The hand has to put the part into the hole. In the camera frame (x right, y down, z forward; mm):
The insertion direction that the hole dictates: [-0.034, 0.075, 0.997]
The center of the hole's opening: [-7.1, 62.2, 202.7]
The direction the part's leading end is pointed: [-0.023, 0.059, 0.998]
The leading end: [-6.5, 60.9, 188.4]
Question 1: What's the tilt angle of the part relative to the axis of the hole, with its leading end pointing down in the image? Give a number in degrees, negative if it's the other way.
-0.9

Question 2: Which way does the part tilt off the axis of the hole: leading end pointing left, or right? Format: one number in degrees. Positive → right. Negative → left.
0.7

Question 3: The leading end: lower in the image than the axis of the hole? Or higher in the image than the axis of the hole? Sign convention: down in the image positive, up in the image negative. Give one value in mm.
-0.2

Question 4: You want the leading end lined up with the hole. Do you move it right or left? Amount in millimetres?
left, 0.2 mm
